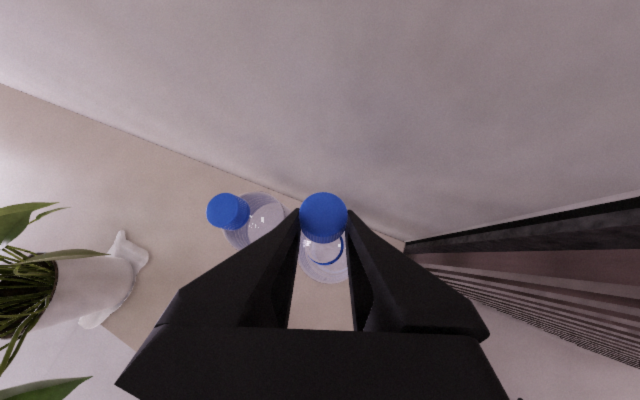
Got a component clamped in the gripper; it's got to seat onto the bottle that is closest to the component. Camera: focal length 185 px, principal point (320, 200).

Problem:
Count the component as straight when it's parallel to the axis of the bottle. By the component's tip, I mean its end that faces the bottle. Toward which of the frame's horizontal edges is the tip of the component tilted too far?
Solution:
Toward the bottom edge
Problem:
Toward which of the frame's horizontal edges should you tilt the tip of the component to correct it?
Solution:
Toward the top edge
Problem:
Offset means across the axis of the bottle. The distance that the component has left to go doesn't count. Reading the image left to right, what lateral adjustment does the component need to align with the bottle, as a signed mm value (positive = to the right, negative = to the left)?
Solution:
-2 mm
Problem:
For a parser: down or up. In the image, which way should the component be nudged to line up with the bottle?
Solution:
down
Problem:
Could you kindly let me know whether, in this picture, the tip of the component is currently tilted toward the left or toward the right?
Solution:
The tip is tilted toward the left.
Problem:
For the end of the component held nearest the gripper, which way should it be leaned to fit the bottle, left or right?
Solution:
left
